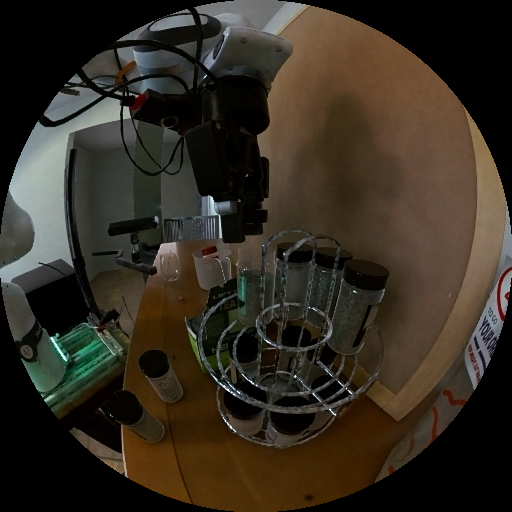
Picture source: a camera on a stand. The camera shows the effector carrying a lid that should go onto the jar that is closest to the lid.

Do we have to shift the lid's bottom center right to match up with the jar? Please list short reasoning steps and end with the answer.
Bottom at x=246, y=221, jar at x=256, y=262
Gap along the axis ≈ 44.6 mm
Pushed straight on, it lands at x=246, y=261
Its miss has a component of 10.3 px left
Scale that way ≈ 0.91 px/mm
Offset = 10.3 / 0.91 = 11.3 mm
So: Yes
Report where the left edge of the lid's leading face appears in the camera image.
x=224, y=220
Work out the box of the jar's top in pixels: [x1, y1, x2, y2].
[236, 256, 276, 269]
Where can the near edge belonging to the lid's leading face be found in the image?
x=245, y=223
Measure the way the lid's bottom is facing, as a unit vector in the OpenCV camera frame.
[-0.03, 0.95, 0.30]
